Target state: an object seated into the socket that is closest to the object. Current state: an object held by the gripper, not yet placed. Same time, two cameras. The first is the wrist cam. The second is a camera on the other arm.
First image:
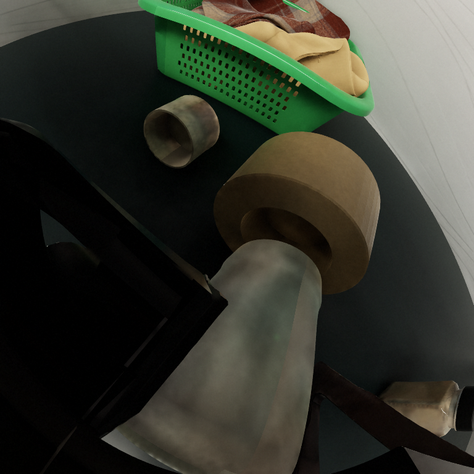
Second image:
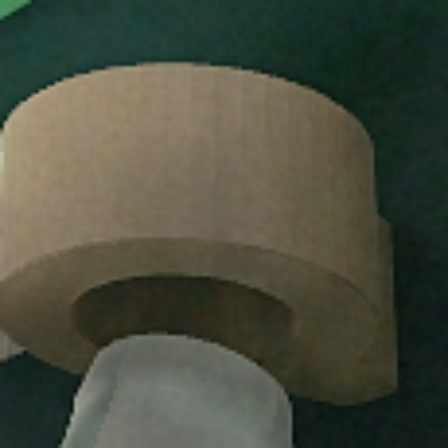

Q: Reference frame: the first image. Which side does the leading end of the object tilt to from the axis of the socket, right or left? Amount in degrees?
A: Left, 4 deg
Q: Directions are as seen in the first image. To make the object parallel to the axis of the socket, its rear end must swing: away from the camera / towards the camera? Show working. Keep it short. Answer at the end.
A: If it were straight, the object would be seen about 63° from end-on
It's seen about 48° from end-on
Its rear end leans 63 - 48 = 15° towards the camera, so its leading end points away from the camera
=> Away
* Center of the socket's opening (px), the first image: (284, 246)
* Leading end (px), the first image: (274, 277)
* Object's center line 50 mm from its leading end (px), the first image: (231, 368)
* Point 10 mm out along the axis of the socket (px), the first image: (276, 260)
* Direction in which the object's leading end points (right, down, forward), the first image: [0.40, -0.57, 0.72]
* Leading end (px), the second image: (189, 395)
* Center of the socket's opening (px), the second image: (183, 322)
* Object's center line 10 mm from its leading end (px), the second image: (181, 432)
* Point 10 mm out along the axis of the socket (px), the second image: (182, 362)
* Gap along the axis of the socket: 19.1 mm
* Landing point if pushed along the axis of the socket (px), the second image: (190, 316)
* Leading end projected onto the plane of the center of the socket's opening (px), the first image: (290, 249)
